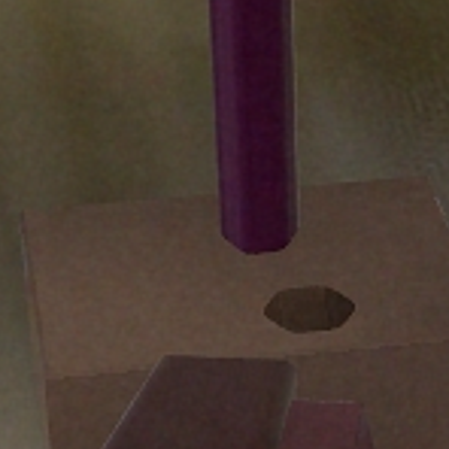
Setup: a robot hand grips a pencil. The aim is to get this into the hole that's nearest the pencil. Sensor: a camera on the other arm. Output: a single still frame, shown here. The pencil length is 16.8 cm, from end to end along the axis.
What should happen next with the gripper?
Tilt the pencil's back end 9 deg further from the camera, pivoting on its leading end. Shift the pencil 5 mm to the right and 7 mm further from the camera. Then guide it straight in.
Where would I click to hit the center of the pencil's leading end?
[260, 233]
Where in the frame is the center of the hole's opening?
[309, 309]
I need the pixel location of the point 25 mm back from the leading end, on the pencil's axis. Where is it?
[252, 33]
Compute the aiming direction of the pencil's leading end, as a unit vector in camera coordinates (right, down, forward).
[-0.02, 0.72, 0.69]
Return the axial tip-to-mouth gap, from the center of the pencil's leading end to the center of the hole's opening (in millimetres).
14 mm
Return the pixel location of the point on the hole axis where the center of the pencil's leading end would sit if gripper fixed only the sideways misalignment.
[307, 199]
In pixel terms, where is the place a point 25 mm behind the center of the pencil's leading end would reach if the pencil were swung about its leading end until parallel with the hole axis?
[253, 14]
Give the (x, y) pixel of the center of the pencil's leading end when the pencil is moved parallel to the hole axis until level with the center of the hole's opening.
[263, 343]
